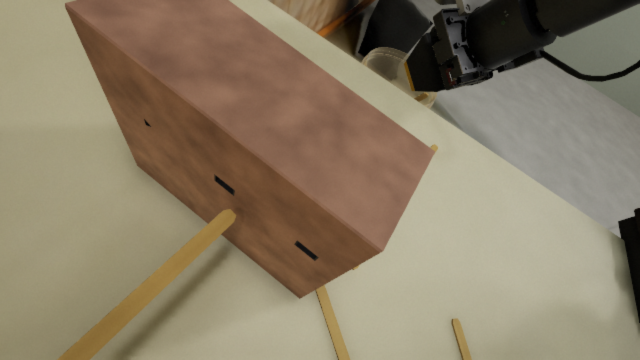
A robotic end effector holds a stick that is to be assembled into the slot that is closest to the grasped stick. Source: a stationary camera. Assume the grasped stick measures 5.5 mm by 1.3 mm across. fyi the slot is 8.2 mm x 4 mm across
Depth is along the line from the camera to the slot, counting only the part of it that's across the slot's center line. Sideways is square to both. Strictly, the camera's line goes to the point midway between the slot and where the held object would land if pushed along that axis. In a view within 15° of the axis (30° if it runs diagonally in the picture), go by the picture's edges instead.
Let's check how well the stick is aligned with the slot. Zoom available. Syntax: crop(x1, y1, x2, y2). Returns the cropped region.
crop(140, 130, 290, 280)
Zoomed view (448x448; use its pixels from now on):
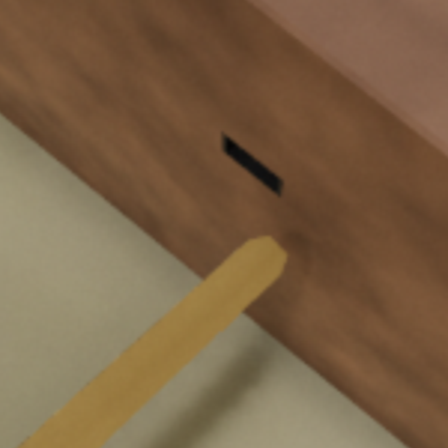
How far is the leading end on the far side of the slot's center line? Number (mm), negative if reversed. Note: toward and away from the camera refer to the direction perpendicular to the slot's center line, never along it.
-1
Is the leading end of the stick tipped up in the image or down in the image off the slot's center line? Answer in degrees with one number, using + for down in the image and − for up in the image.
1
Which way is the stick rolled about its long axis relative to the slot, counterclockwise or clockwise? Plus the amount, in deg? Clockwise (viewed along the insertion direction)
Unclear from this view: somewhere between 24° clockwise and 7° counterclockwise. A closer look or another angle would help.
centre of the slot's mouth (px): [252, 165]
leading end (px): [277, 245]
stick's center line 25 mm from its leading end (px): [99, 410]
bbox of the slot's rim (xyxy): [226, 136, 278, 193]
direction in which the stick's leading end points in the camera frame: [0.56, -0.62, 0.55]
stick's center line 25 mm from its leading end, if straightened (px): [102, 413]
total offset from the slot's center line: 9 mm
